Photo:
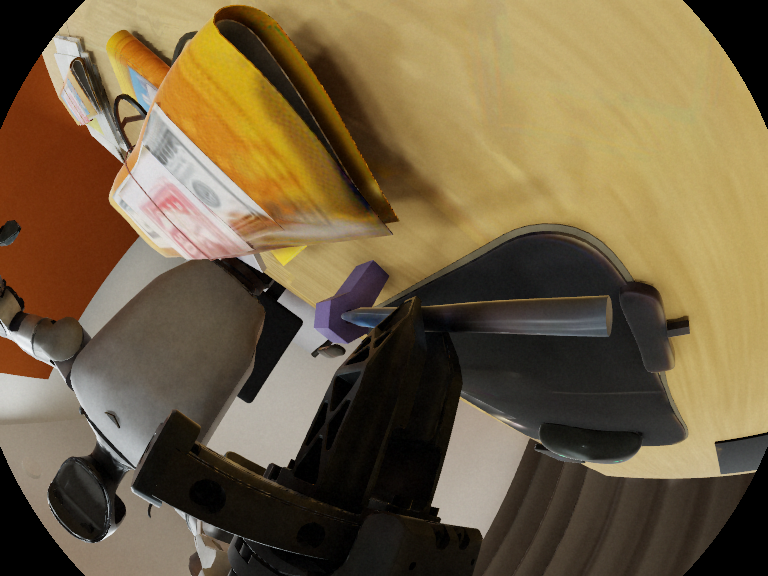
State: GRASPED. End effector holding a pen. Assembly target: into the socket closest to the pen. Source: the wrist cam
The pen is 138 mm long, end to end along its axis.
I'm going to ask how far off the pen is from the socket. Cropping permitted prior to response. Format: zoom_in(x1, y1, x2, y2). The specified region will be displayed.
zoom_in(310, 270, 410, 370)
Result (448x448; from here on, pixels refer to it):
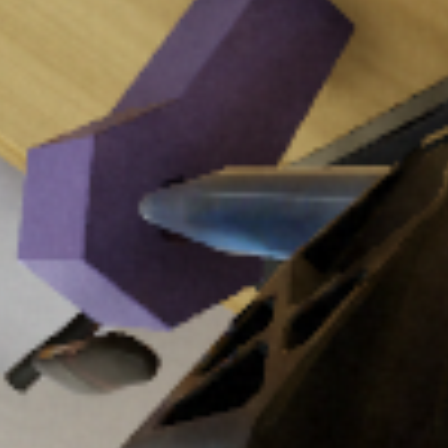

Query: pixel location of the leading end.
(153, 207)

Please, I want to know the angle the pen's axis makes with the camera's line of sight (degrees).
26

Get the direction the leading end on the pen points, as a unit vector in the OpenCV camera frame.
[-0.55, 0.08, 0.83]

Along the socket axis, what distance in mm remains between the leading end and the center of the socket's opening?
2 mm

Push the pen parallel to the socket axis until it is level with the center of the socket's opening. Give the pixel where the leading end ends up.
(148, 208)

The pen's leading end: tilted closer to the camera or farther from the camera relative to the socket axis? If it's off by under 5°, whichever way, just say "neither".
neither

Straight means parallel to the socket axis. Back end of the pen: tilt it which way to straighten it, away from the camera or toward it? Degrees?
Away from the camera, 2°

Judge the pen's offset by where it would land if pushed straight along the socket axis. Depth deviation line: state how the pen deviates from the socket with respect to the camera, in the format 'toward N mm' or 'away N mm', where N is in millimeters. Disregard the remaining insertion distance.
toward 5 mm

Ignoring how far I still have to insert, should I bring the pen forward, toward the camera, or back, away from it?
I should bring it back.
